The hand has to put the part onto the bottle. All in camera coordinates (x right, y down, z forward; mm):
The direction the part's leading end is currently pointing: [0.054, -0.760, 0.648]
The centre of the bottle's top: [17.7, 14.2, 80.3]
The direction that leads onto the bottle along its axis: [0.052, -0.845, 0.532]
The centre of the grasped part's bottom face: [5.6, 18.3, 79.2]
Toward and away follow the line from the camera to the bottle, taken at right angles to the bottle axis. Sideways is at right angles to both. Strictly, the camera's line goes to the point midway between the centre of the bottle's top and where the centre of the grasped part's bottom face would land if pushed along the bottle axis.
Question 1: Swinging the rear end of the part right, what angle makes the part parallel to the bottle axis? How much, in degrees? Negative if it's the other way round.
-1
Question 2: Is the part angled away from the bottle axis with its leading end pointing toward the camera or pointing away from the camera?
away
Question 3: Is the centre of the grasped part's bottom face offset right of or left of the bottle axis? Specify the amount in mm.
left, 12 mm
